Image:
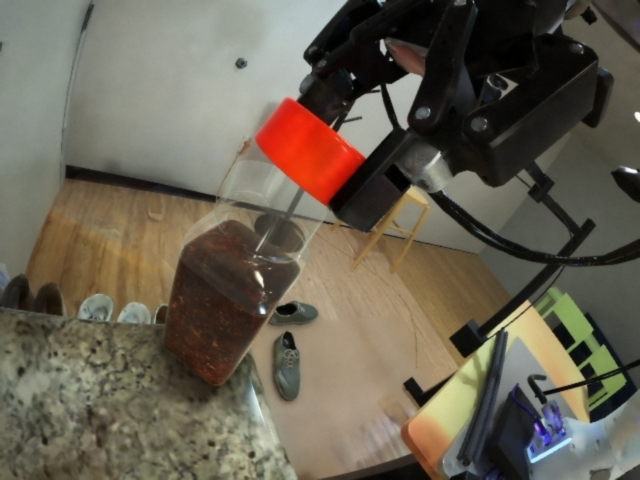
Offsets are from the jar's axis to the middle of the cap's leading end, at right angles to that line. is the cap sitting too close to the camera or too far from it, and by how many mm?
too close to the camera, 6.2 mm

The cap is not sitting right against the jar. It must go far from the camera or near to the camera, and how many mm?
Far from the camera, by 6.2 mm.

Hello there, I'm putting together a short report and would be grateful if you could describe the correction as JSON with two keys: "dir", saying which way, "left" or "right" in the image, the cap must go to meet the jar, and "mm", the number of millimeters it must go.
{"dir": "left", "mm": 7.4}

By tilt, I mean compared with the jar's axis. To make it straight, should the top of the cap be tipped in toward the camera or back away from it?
It should be tipped 10 degrees in toward the camera.

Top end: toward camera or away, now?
away

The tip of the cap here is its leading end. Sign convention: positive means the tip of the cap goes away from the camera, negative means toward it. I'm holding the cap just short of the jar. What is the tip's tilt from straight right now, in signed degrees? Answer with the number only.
-10

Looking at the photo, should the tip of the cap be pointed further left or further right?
It should be pointed further right.

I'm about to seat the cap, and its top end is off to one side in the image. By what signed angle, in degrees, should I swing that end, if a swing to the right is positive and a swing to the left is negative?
-10°
